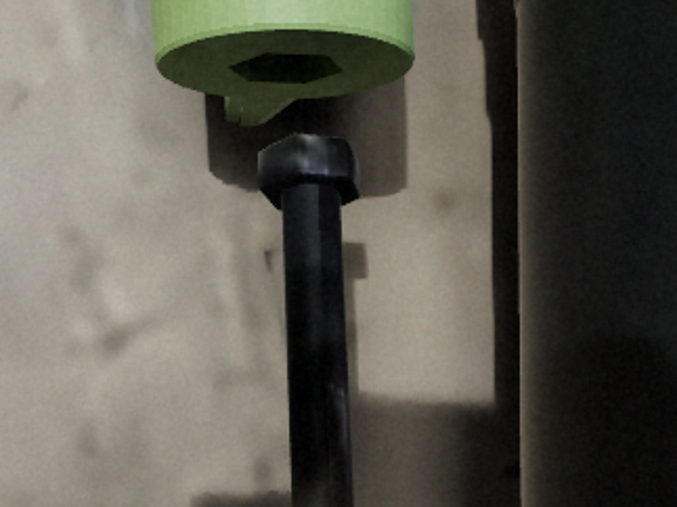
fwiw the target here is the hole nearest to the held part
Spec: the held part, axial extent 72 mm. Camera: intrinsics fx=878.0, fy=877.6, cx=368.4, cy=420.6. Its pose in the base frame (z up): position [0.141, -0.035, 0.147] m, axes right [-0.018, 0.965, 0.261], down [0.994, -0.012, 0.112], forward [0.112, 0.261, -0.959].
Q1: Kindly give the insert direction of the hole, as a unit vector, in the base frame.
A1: [-1.00, -0.06, 0.00]
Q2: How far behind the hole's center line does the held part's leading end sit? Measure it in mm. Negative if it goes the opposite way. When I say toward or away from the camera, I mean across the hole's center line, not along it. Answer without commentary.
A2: 0.0
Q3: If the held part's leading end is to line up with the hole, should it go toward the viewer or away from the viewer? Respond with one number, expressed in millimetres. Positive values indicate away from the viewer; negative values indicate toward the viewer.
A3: 0.0
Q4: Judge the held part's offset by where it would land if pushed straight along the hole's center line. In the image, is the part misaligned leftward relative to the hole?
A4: No
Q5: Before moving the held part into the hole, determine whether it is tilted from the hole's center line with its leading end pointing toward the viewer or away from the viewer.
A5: away
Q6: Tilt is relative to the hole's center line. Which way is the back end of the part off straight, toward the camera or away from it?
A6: Toward the camera, by 16.3°.
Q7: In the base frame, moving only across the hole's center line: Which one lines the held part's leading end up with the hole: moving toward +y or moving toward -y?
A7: -y
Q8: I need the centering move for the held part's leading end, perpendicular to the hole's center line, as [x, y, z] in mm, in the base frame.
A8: [0.1, -2.3, -0.4]
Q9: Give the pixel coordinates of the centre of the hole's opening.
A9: (286, 69)
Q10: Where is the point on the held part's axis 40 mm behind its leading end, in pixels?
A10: (321, 469)
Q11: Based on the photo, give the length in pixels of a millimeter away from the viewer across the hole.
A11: 2.2
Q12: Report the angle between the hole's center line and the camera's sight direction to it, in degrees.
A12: 75.3°
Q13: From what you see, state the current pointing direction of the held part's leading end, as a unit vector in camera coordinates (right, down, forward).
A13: [-0.05, -0.99, 0.16]
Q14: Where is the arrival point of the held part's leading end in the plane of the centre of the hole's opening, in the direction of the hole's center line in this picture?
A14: (305, 68)
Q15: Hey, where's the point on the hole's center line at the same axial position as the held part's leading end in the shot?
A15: (290, 155)
